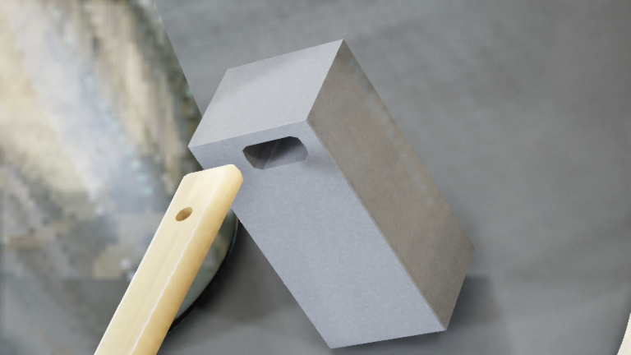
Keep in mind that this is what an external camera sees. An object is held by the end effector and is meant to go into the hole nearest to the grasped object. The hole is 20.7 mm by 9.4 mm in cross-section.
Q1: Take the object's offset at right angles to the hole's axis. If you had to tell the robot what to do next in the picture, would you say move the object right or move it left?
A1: I'd say move it right.
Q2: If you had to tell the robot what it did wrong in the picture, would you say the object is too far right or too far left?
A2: I'd say it's too far left.
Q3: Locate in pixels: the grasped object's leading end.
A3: (215, 174)
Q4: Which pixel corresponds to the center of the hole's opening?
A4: (275, 153)
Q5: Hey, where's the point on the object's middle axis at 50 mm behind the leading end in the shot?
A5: (151, 299)
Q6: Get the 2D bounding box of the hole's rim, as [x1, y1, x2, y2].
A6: [243, 136, 308, 169]
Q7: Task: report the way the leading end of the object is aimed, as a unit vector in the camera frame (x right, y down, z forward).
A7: [0.31, -0.67, 0.68]
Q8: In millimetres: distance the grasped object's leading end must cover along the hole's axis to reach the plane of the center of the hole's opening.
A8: 14.0 mm
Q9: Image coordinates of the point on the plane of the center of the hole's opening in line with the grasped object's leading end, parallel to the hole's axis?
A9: (231, 142)
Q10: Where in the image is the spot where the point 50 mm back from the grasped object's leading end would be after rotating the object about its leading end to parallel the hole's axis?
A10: (153, 300)
